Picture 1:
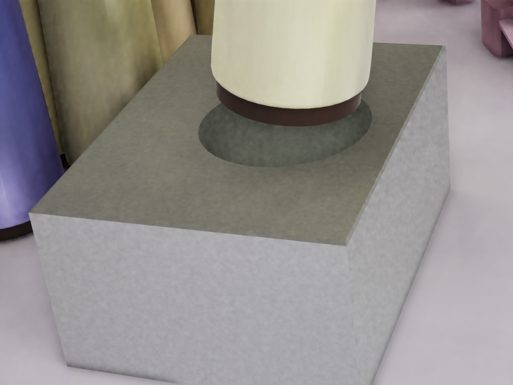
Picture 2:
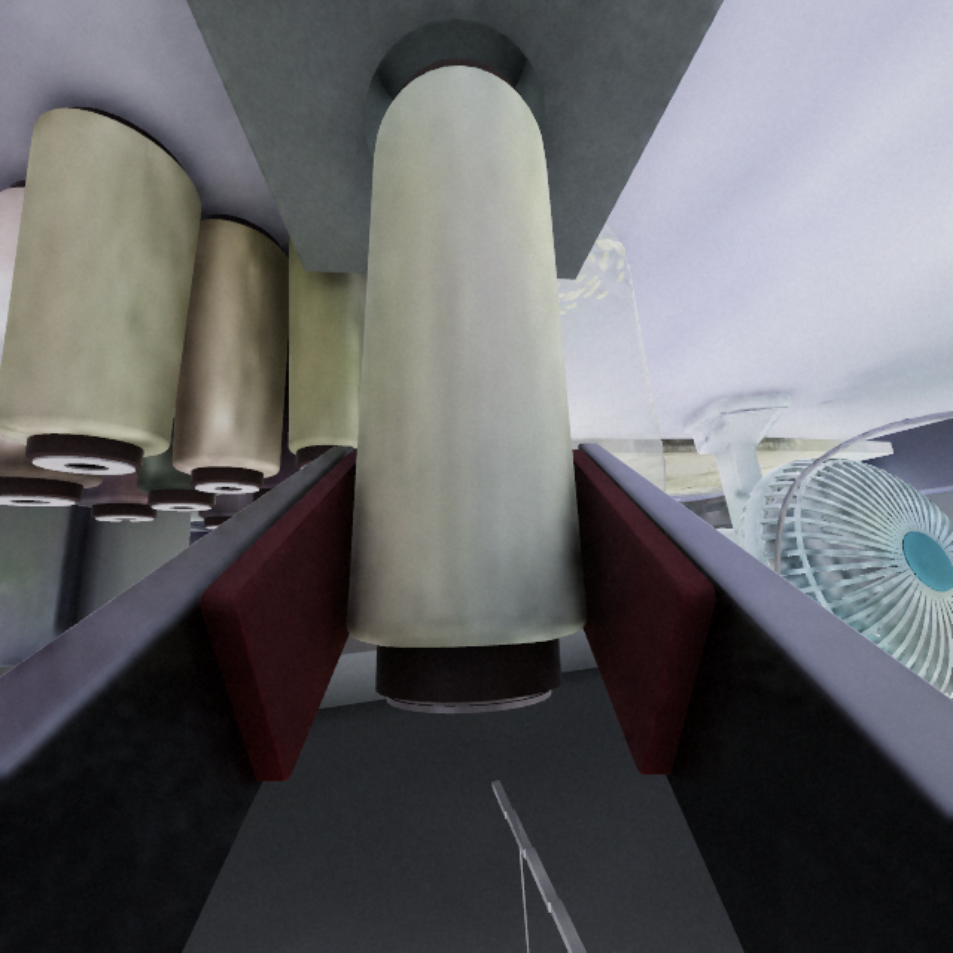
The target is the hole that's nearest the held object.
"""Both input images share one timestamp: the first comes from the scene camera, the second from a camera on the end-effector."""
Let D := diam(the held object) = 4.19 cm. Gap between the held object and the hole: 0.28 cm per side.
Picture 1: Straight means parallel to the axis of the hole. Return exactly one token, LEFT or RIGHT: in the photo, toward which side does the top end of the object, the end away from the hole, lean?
RIGHT
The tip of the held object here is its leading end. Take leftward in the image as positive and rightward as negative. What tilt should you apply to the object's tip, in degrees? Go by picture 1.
-9°
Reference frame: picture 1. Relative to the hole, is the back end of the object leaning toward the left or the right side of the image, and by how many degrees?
Toward the right side, 9 degrees
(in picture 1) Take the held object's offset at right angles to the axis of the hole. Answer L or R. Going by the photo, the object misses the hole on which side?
R
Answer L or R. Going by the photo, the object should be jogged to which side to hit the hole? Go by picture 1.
L
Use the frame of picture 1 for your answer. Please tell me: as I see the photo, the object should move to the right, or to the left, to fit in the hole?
To the left
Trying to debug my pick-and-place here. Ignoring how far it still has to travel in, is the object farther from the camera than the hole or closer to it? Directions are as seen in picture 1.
Closer
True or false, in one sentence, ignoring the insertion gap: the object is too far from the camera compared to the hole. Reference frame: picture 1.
False, it is not too far from the camera.
